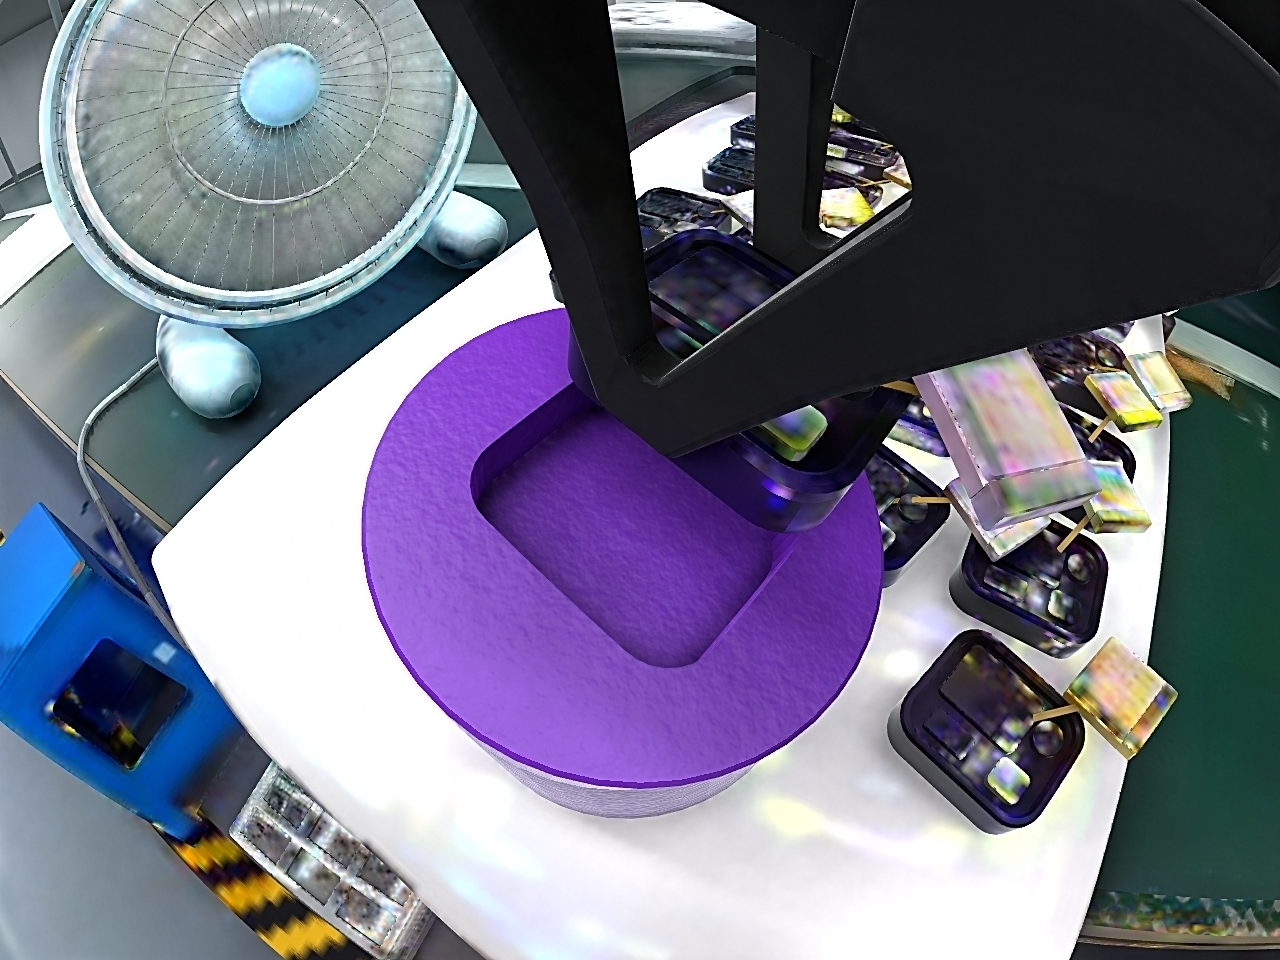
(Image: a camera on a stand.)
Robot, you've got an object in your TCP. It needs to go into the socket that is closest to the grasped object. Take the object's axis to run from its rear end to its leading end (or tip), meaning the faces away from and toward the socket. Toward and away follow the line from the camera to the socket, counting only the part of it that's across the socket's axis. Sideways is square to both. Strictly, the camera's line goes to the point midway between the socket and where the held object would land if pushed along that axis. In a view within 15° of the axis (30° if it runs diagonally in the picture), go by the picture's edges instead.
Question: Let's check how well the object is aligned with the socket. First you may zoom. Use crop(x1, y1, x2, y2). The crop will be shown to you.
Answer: crop(320, 90, 1080, 850)
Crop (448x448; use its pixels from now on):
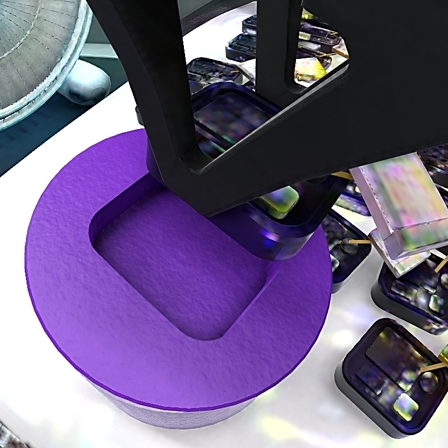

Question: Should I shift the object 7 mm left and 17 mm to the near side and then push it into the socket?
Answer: Not yet. Tilt the object's rear end 3 degrees right, pivoting on its leading end. Then make that move, and slide it straight in.

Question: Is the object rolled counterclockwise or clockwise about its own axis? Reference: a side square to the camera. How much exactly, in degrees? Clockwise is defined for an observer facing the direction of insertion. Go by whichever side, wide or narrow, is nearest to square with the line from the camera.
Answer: 19 degrees clockwise

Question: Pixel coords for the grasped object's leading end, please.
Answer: (244, 175)

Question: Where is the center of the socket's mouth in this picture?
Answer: (188, 242)

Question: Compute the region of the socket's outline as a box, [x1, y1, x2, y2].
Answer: [74, 154, 293, 356]

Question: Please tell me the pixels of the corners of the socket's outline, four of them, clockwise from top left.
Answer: (74, 229), (172, 154), (293, 253), (208, 356)

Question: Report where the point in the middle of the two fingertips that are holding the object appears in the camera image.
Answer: (236, 157)

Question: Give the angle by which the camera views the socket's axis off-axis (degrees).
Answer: 29

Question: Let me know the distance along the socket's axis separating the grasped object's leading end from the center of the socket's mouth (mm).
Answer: 17

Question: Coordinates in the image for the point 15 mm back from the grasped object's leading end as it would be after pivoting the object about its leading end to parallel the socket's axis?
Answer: (262, 139)

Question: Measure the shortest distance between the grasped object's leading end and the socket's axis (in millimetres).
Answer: 18
